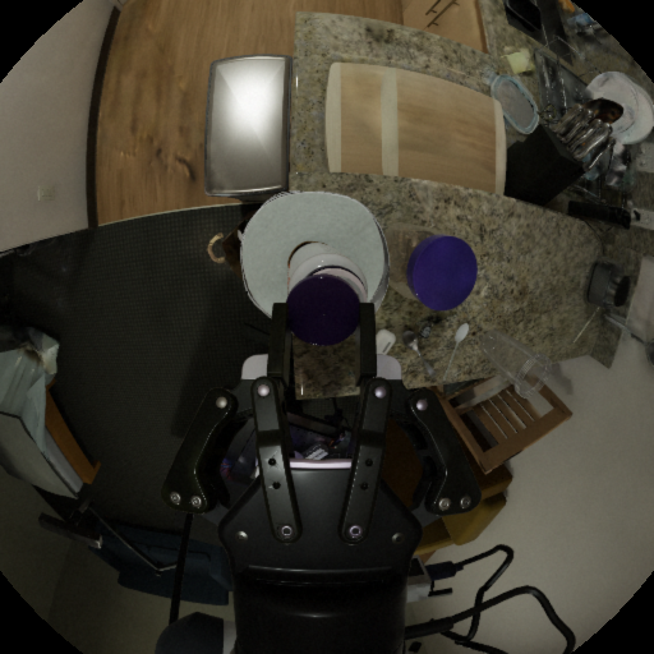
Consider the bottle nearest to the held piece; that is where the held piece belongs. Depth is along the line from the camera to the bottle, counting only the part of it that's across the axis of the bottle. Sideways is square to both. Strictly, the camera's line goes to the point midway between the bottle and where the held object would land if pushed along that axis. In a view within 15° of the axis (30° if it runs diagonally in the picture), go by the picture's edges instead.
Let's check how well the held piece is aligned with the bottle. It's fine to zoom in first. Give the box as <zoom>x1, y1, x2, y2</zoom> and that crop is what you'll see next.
<zoom>250, 230, 390, 370</zoom>
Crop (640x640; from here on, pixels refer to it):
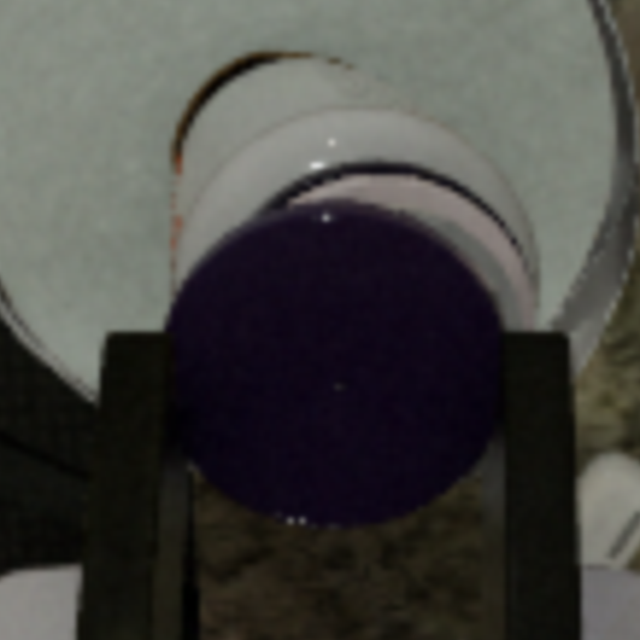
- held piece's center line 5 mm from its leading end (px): (333, 381)
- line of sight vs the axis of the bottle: 22°
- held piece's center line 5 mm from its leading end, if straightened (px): (340, 378)
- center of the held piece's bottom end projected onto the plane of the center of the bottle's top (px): (328, 347)
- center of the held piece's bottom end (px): (334, 362)

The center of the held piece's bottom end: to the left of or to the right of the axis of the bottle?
left
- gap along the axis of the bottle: 5 mm
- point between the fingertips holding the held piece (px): (334, 366)
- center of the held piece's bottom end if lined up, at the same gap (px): (394, 359)
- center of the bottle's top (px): (386, 345)

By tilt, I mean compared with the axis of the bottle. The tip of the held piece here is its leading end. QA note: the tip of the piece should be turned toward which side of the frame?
Left
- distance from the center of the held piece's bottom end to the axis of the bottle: 7 mm
